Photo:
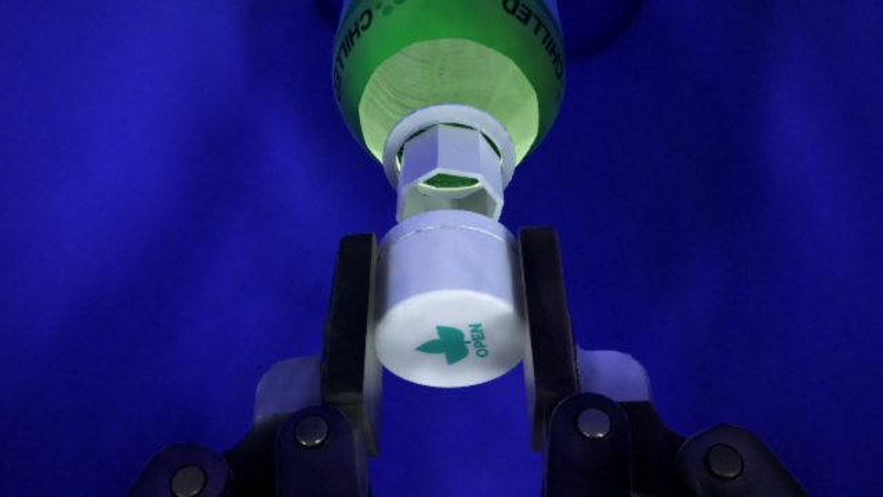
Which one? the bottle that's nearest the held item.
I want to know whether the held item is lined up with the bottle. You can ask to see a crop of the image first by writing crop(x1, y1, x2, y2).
crop(290, 40, 640, 390)
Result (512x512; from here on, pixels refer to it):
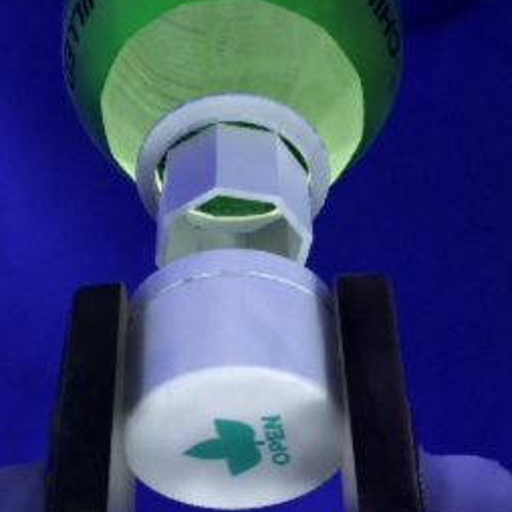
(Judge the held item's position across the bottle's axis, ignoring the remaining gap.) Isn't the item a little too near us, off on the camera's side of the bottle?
Yes
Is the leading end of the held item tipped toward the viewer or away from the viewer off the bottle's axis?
Toward
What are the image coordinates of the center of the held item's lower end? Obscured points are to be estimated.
[232, 324]
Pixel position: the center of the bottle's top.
[233, 250]
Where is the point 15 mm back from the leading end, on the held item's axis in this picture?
[235, 410]
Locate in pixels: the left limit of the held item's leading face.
[123, 327]
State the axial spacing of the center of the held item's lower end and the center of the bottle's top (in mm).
21 mm
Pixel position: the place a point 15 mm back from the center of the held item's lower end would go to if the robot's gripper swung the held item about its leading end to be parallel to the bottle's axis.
[233, 404]
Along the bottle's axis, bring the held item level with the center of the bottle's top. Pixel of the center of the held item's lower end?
[231, 228]
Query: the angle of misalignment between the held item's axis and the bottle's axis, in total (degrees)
5 degrees
